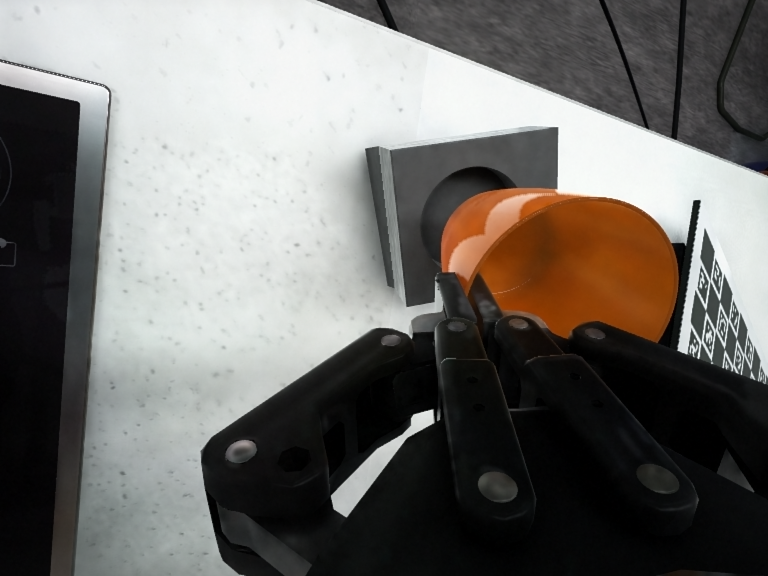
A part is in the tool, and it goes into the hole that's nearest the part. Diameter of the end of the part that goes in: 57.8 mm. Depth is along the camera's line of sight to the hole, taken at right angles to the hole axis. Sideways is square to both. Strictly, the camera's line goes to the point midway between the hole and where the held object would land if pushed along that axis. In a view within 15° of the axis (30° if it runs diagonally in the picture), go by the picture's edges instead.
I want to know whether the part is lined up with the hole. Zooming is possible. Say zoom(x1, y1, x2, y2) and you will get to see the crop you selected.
zoom(320, 50, 630, 360)
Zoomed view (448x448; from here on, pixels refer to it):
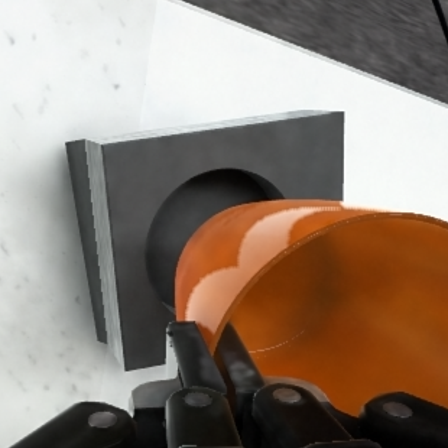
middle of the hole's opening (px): (222, 249)
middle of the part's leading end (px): (245, 275)
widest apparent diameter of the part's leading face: 150 px
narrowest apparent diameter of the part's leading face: 130 px
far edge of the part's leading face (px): (300, 307)
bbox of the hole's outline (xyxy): [145, 168, 296, 325]
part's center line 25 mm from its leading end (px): (273, 300)
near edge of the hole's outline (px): (157, 211)
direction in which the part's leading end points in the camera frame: [-0.15, -0.39, 0.91]
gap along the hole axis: 26.6 mm
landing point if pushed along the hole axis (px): (217, 258)

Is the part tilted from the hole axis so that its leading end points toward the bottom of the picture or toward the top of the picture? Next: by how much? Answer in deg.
4 degrees up

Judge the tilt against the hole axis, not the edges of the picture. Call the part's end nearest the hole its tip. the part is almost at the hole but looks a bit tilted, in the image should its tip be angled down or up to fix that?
its tip should be angled down.

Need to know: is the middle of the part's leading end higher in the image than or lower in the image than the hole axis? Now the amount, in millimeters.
3.5 mm lower

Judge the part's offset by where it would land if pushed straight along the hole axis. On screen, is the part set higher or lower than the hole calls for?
lower

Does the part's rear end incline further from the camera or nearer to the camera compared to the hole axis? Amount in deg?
0 degrees
